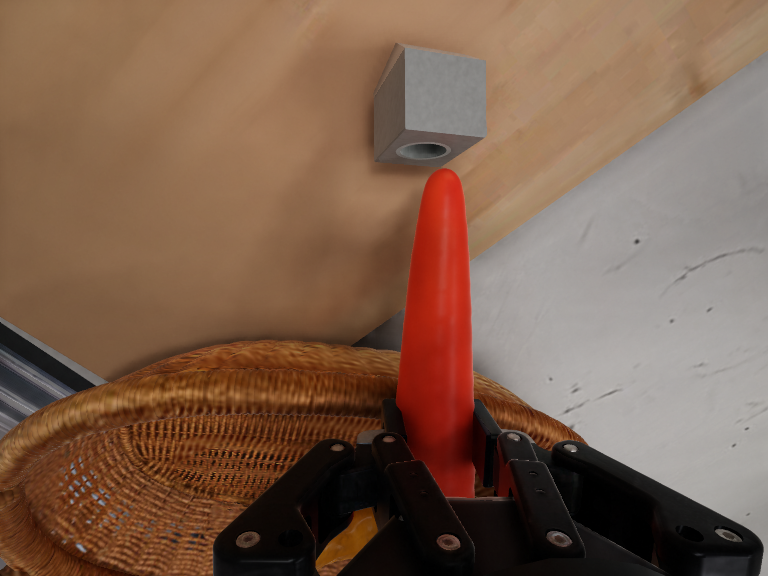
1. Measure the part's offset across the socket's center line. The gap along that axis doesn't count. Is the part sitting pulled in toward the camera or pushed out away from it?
Pulled in toward the camera, 4.3 mm.
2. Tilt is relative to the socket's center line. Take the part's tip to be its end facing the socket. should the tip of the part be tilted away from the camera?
yes
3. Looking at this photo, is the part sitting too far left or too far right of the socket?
It's sitting too far right.
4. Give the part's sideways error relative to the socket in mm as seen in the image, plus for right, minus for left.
+8.4 mm
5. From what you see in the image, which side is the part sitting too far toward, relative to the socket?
The right
